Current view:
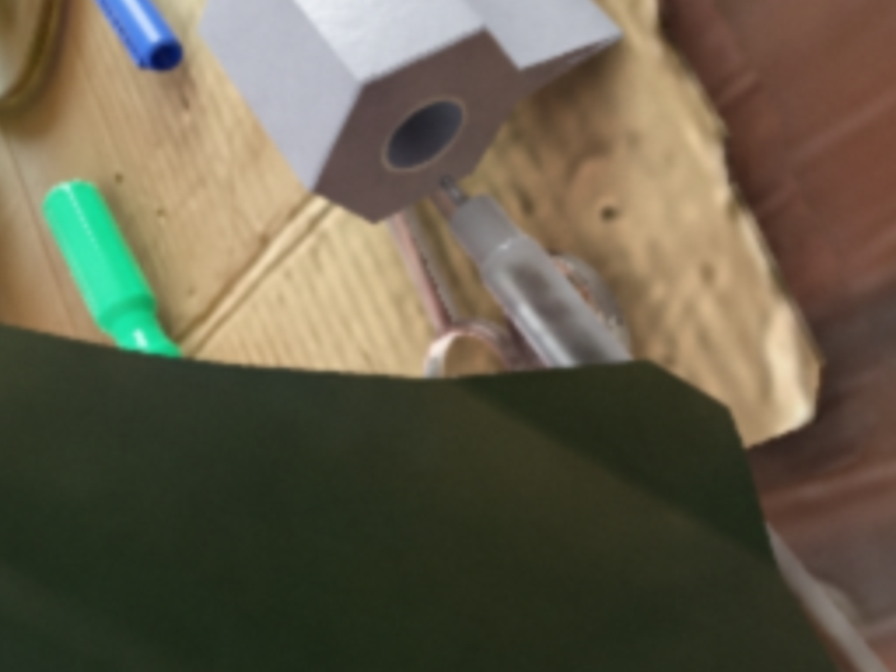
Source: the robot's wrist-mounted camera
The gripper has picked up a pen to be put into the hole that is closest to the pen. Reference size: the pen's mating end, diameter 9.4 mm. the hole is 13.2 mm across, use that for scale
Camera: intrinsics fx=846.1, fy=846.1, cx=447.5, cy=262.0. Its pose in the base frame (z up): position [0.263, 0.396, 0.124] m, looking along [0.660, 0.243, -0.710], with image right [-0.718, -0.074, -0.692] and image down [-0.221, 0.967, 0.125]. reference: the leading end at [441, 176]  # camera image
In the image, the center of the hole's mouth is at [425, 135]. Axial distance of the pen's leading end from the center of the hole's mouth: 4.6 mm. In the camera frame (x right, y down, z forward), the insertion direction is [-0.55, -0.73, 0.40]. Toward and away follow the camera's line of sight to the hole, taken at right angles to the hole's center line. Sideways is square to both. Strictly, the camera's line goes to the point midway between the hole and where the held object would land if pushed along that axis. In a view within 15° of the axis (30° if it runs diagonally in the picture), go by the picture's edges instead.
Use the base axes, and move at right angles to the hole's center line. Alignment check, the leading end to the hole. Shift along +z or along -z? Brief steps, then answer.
Move right ≈ 1.9 mm, along [-0.47, -0.67, -0.57]
Move farther from the camera ≈ -4.4 mm, along [0.33, 0.47, -0.82]
z: 1.9 × -0.57 + -4.4 × -0.82 = 2.5 mm
Answer: +z

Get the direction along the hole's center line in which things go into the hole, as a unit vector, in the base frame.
[0.82, -0.57, 0.00]

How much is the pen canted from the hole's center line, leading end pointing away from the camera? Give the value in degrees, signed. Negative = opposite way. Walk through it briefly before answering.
Leading end at [441, 176]
30 mm back along its center line: [563, 330]
If it were straight, that would be at [562, 331]
The difference has a component of 0.4 px closer to the camera
At about 2.01 px/mm, that's 0.4 / 2.01 = 0.2 mm
Its back end leans asin(0.2 / 30) = 0° that way
Answer: 0

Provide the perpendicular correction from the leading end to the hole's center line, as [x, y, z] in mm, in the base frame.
[-2.3, -3.4, 2.5]

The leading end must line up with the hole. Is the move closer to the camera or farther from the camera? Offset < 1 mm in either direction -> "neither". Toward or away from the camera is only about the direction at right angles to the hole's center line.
closer

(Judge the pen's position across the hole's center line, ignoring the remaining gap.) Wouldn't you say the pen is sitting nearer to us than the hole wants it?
No

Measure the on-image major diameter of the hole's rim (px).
90 px

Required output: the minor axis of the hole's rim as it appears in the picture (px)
47 px

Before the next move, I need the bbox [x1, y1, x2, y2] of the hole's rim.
[386, 100, 462, 168]

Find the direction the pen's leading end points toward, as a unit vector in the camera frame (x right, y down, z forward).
[-0.55, -0.73, 0.41]

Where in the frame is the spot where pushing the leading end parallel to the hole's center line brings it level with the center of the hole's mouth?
[424, 155]

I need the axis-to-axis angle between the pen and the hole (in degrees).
0 deg
